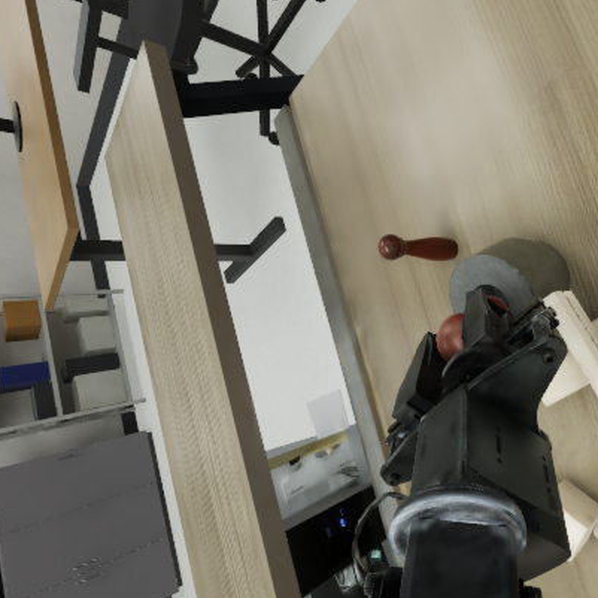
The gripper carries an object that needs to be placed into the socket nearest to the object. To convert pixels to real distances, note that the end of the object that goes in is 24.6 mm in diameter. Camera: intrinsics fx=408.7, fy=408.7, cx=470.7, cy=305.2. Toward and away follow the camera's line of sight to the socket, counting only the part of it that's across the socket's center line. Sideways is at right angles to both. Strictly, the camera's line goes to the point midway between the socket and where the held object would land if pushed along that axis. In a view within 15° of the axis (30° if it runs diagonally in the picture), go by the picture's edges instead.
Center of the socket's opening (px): (489, 304)
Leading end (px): (491, 314)
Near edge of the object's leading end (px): (505, 303)
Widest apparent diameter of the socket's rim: 44 px
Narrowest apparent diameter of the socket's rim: 33 px
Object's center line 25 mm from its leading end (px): (478, 326)
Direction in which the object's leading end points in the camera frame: [0.33, -0.25, 0.91]
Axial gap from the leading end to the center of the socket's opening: 6.9 mm
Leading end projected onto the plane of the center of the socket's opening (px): (497, 309)
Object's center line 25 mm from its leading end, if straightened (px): (468, 332)
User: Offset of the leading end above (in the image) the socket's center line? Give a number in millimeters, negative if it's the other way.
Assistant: -5.0
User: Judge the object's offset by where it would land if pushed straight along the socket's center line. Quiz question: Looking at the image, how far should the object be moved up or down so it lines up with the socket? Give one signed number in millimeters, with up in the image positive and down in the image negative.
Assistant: +5.0 mm
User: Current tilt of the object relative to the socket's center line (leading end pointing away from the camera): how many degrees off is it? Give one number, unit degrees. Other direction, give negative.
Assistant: 18
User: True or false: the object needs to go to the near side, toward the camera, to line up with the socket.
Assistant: False
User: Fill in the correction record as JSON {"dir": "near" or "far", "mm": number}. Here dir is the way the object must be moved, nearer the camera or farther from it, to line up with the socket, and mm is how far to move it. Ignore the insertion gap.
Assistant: {"dir": "far", "mm": 2.4}
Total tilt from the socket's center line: 18 degrees
